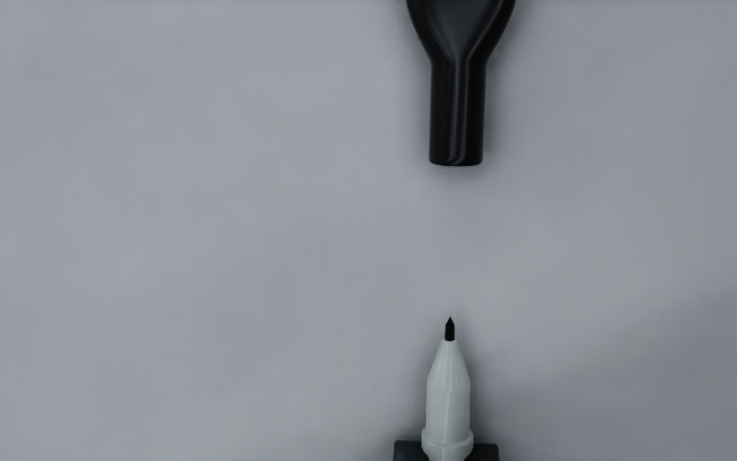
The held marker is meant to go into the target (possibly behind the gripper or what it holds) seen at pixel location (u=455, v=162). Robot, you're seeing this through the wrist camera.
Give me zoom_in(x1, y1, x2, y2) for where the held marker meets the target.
zoom_in(210, 51, 620, 461)
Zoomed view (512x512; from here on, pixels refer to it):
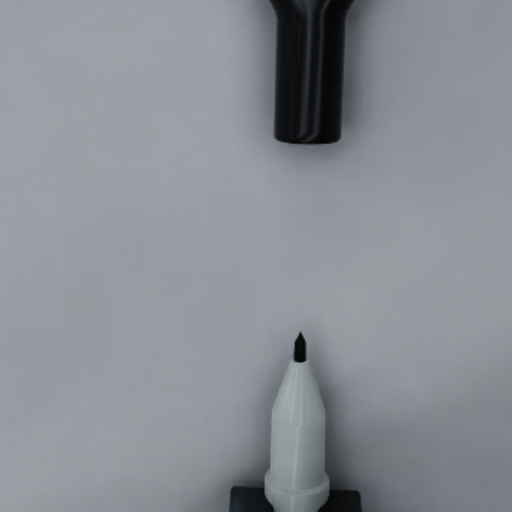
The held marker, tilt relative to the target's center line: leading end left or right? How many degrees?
0°
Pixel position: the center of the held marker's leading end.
(300, 330)
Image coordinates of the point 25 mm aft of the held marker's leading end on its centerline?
(297, 473)
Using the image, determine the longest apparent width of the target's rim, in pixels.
59 px
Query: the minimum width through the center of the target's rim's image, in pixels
9 px
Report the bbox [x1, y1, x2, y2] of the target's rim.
[278, 134, 336, 144]
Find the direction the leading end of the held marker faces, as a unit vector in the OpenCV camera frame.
[-0.01, -0.97, -0.24]
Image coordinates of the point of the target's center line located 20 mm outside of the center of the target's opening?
(303, 267)
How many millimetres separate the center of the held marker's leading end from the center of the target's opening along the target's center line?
30.4 mm
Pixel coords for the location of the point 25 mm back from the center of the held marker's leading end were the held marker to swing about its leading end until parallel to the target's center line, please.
(296, 473)
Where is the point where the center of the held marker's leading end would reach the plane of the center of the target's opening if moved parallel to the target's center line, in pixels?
(306, 139)
